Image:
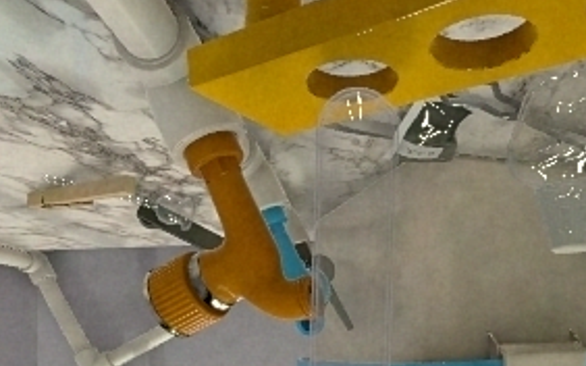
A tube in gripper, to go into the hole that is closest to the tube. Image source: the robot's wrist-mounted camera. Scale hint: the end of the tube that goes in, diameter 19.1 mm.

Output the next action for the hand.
Tilt the tube's tail end 4.0 degrees to the right and 4.6 degrees toward the viewer, pivoting on its leading end. Shift the tube 2 mm to the left and 2 mm away from the viewer. Then slide it straight in.
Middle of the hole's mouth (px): (352, 82)
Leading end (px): (359, 89)
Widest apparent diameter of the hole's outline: 92 px
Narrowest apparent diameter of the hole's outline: 42 px
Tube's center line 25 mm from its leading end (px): (355, 197)
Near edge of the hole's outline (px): (351, 60)
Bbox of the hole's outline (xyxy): [306, 60, 397, 101]
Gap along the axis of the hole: 3 mm
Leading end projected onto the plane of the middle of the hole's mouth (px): (358, 77)
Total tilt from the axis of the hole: 6.1 degrees
